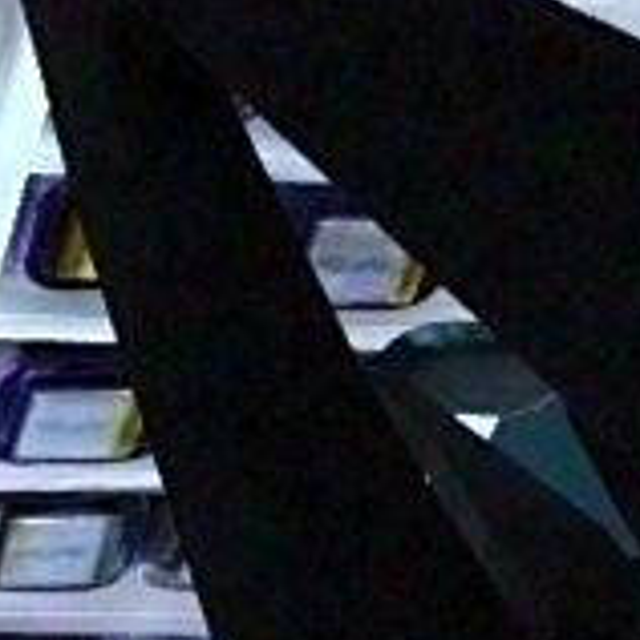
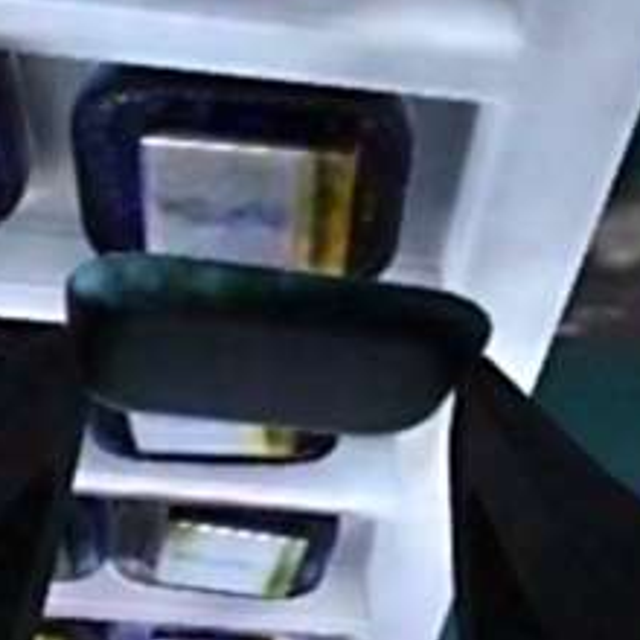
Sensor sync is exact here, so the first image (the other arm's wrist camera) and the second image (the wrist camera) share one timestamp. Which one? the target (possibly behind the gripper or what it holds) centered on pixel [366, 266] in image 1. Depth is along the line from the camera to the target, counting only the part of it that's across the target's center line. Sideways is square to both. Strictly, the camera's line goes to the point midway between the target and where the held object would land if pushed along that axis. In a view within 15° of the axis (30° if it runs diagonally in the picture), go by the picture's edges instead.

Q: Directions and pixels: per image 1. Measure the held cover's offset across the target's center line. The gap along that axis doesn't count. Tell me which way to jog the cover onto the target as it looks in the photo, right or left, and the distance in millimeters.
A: Left, 8 millimeters
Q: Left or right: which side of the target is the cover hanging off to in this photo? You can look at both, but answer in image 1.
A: right
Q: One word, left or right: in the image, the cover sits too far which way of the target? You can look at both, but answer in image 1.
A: right
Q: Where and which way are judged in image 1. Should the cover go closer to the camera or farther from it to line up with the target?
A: Farther
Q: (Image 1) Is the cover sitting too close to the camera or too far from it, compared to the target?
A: Too close
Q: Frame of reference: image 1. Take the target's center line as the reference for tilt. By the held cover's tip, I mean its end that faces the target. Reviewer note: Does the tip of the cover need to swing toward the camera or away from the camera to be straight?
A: The tip needs to swing 11° away from the camera.
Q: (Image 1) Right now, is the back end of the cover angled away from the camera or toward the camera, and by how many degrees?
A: Away from the camera, 11 degrees
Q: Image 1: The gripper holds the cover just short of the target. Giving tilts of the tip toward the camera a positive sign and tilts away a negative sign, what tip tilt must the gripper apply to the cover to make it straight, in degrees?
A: -11°
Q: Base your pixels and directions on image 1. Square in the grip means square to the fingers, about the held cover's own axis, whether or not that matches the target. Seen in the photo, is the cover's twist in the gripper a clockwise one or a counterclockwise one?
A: It's a clockwise twist.
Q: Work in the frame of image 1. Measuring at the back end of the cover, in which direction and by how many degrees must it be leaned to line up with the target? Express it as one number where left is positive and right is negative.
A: -8°
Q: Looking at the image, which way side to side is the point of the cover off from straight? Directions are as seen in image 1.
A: Right
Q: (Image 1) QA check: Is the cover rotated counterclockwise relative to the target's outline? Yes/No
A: No
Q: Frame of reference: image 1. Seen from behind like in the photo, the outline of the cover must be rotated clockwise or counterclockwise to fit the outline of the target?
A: counterclockwise
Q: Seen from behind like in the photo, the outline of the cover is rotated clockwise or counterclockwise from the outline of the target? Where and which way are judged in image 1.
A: clockwise
